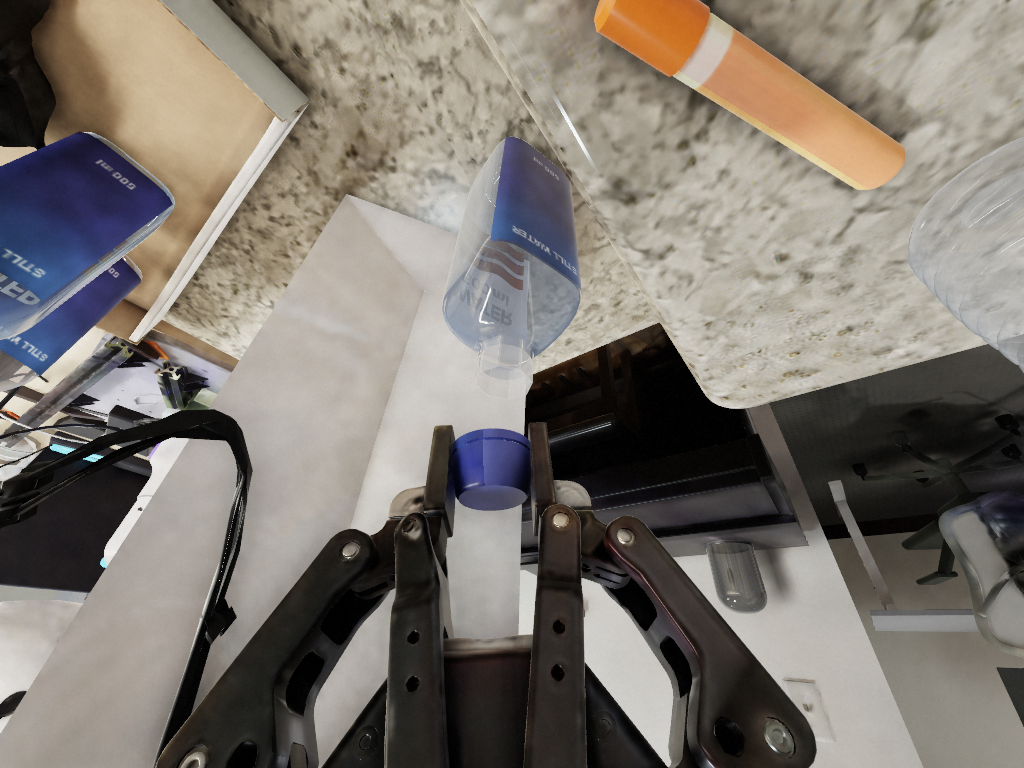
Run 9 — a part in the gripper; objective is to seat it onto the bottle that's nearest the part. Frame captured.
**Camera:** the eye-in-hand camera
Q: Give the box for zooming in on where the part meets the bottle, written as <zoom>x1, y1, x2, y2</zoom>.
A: <zoom>390, 320, 610, 540</zoom>
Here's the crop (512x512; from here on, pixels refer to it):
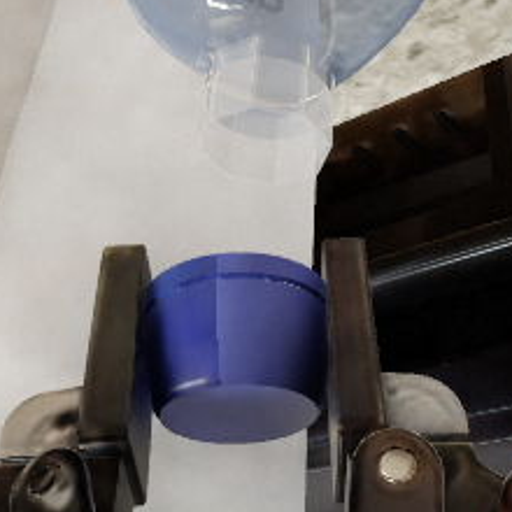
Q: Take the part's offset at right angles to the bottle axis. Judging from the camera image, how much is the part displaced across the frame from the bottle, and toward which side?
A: 2 mm toward the left
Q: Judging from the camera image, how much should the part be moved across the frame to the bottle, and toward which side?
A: 2 mm toward the right
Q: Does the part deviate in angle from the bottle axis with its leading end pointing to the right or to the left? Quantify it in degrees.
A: 6 deg left
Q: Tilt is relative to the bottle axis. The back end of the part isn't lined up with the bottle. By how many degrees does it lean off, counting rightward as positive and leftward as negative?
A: +6°
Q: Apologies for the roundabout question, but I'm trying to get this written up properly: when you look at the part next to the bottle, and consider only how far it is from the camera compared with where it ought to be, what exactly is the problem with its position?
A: It's too far from the camera
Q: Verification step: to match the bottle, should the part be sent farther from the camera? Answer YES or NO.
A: NO
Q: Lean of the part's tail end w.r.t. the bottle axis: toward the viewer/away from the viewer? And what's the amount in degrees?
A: 1 deg toward
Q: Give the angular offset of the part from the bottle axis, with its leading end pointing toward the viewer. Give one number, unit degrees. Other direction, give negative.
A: -1
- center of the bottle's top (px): [263, 147]
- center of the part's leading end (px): [237, 294]
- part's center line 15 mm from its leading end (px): [238, 377]
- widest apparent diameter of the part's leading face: 183 px
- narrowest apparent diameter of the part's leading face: 88 px
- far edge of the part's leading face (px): [233, 335]
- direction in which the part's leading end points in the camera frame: [-0.05, -0.79, 0.61]
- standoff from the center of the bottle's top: 29 mm
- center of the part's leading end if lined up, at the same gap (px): [249, 284]
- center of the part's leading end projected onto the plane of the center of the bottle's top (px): [251, 160]
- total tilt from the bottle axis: 6 deg
